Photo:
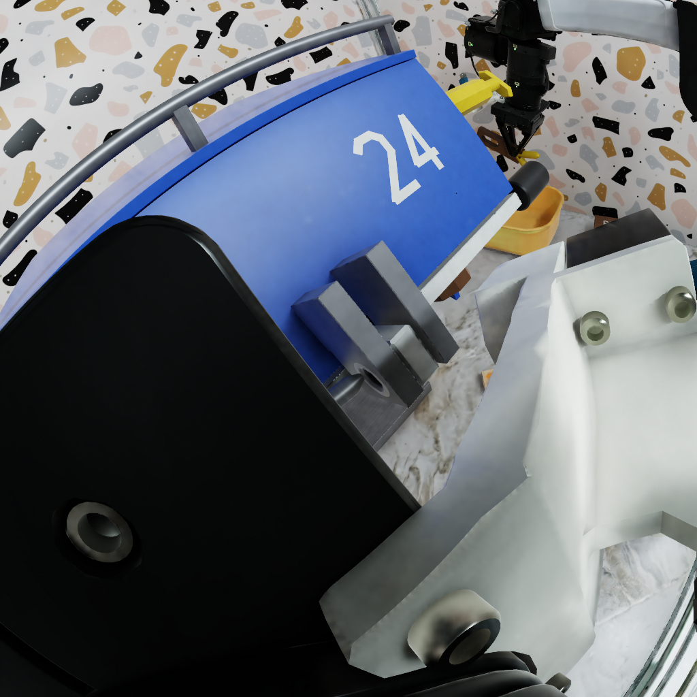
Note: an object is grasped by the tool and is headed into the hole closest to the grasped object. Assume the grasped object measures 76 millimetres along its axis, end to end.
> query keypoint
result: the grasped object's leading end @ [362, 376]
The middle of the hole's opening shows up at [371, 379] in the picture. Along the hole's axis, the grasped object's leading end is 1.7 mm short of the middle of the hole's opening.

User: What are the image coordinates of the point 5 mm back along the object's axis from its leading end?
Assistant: [350, 385]
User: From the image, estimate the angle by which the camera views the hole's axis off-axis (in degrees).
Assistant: 76
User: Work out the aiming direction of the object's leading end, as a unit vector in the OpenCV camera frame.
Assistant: [0.77, -0.62, 0.17]
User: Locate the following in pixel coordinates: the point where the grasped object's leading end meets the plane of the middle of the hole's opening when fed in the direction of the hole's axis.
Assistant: [365, 372]
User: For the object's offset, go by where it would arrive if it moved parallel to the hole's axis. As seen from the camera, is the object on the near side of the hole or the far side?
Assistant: near
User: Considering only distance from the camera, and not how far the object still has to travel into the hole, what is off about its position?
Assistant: It is too close to the camera
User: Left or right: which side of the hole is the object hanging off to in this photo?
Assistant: left
